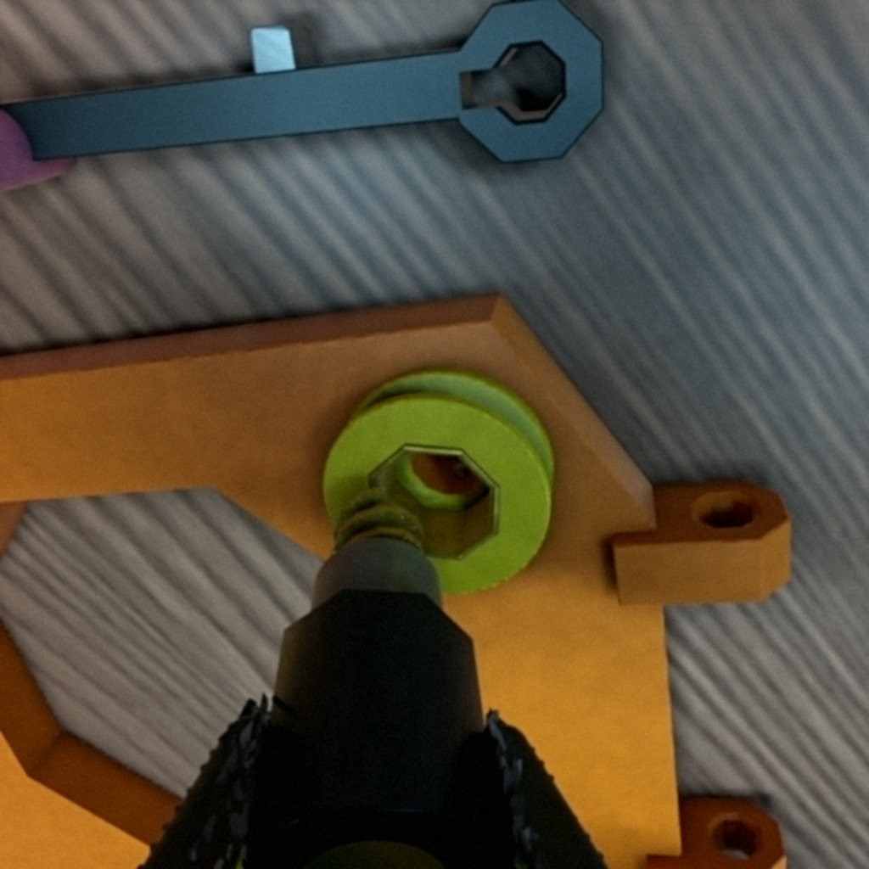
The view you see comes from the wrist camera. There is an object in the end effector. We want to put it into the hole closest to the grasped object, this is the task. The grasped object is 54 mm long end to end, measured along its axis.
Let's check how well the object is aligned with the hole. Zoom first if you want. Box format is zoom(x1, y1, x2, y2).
zoom(150, 360, 560, 770)
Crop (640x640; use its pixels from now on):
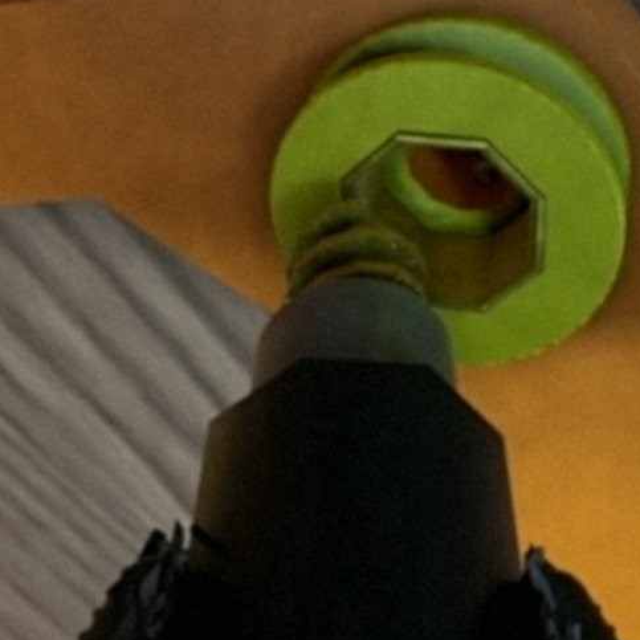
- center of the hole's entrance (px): (441, 227)
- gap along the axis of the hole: 5.1 mm
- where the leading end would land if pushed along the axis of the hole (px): (369, 219)
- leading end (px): (356, 249)
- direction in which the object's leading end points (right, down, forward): [-0.05, -0.47, 0.88]
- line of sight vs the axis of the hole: 35 degrees
